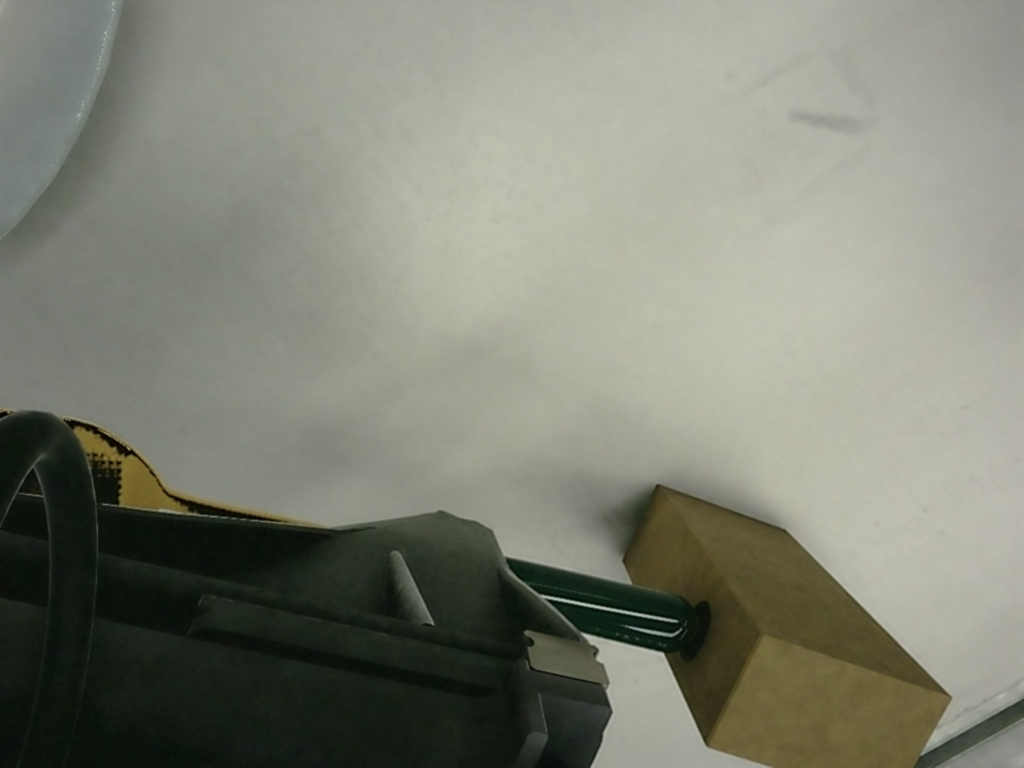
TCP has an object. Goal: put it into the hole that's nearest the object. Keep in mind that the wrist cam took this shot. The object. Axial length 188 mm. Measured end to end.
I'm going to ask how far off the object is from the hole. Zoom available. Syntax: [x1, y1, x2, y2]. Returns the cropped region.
[500, 450, 780, 730]
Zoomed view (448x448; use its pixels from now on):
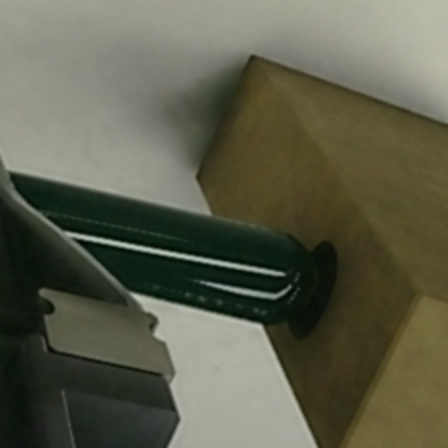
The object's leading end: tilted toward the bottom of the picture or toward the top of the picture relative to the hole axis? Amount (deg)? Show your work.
Leading end at [308, 287]
30 mm back along its center line: [125, 242]
If it were straight, that would be at [126, 227]
The difference has a component of 15.3 px toward the bottom of the picture
At about 7.01 px/mm, that's 15.3 / 7.01 = 2.2 mm
Its back end leans asin(2.2 / 30) = 4° that way, so its leading end points toward the top of the picture
So: Up, 4 degrees
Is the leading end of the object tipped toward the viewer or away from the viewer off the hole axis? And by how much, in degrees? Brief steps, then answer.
If it were straight, the object would be seen about 64° from end-on
It's seen about 62° from end-on
Its back end leans 64 - 62 = 2° toward the viewer, so its leading end points away from the viewer
So: Away, 2 degrees
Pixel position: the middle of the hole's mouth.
[312, 290]
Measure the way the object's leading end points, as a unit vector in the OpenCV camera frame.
[0.94, 0.28, 0.20]
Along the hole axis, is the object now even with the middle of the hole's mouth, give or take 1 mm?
Yes
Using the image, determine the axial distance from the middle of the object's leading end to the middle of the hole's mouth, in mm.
0.6 mm
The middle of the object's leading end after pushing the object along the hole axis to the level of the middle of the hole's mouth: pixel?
[312, 288]
